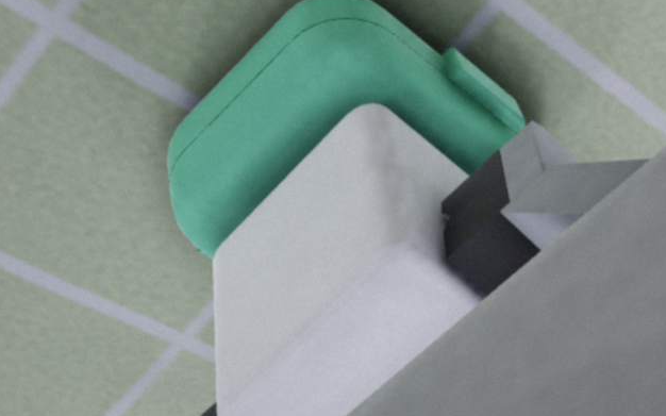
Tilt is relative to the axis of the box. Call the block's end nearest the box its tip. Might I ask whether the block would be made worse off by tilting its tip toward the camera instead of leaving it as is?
No
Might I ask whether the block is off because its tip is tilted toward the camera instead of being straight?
No
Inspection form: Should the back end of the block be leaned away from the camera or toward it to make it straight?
The back end should be leaned 7° away from the camera.
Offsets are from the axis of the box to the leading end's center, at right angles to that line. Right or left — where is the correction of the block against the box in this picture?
Right
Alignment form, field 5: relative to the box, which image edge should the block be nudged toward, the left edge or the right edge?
Right edge
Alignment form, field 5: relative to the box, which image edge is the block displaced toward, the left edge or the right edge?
Left edge
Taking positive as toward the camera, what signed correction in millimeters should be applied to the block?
-2.7 mm
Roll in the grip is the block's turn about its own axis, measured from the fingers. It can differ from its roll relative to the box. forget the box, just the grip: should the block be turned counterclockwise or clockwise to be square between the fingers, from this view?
clockwise
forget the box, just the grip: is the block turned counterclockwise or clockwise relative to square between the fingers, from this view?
counterclockwise
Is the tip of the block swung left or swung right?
It's swung right.
